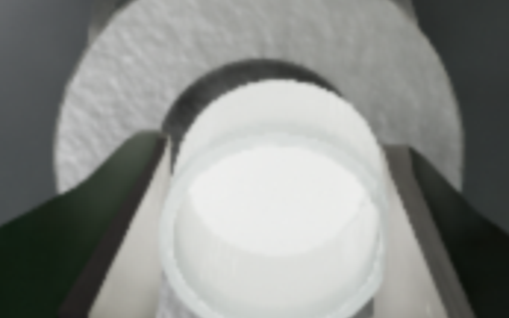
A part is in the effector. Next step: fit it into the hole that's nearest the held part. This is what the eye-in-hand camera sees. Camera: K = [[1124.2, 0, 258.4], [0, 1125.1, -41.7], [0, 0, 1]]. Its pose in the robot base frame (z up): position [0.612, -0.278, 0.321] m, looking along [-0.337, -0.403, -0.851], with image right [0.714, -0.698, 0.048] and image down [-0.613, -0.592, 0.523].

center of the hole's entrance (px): (259, 159)
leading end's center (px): (278, 169)
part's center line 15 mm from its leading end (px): (277, 217)
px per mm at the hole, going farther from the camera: 6.2
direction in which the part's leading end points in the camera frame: [0.03, -0.27, 0.96]
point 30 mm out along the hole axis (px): (261, 230)
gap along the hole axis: 3.5 mm
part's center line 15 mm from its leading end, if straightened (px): (281, 203)
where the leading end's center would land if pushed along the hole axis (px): (278, 162)

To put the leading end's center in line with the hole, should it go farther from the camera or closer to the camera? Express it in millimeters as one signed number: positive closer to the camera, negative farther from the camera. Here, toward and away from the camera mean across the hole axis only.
0.6

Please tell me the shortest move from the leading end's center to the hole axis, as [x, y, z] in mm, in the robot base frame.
[-1.8, 2.4, -0.3]

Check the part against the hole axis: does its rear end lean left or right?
left

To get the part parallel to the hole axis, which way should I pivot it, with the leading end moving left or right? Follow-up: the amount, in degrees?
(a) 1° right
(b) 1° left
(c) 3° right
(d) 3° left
d

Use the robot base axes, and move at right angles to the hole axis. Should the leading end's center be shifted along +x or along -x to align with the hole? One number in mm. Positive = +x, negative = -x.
-1.8

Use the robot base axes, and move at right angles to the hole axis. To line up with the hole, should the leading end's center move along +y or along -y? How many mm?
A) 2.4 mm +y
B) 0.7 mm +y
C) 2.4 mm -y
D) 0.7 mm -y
A

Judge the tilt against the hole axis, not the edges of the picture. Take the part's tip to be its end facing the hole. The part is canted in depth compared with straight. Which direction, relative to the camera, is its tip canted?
Toward the camera

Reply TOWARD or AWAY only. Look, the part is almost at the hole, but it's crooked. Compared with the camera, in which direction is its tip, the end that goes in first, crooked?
TOWARD
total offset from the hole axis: 3.0 mm
